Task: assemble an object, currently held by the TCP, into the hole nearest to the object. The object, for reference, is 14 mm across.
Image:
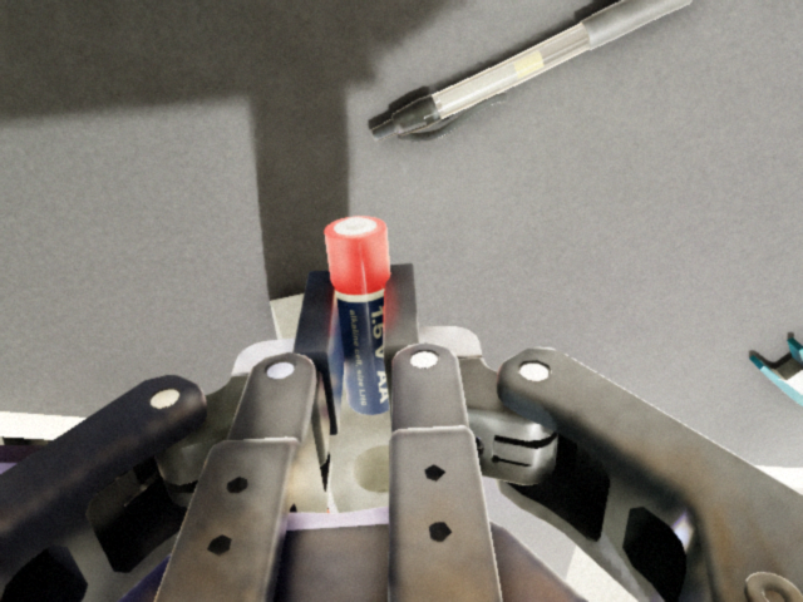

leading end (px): (373, 399)
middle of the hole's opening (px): (382, 467)
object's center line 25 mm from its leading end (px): (365, 319)
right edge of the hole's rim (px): (413, 464)
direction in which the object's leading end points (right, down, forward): [0.06, 0.87, 0.49]
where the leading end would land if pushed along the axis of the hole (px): (381, 473)
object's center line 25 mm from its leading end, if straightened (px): (365, 320)

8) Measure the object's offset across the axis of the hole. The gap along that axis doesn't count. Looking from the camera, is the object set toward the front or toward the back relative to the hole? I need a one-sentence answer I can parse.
It is set toward the front.

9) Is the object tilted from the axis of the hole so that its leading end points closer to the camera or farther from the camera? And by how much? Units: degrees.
1.4° closer

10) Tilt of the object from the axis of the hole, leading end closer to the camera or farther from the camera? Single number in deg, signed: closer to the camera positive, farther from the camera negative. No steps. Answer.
+1.4
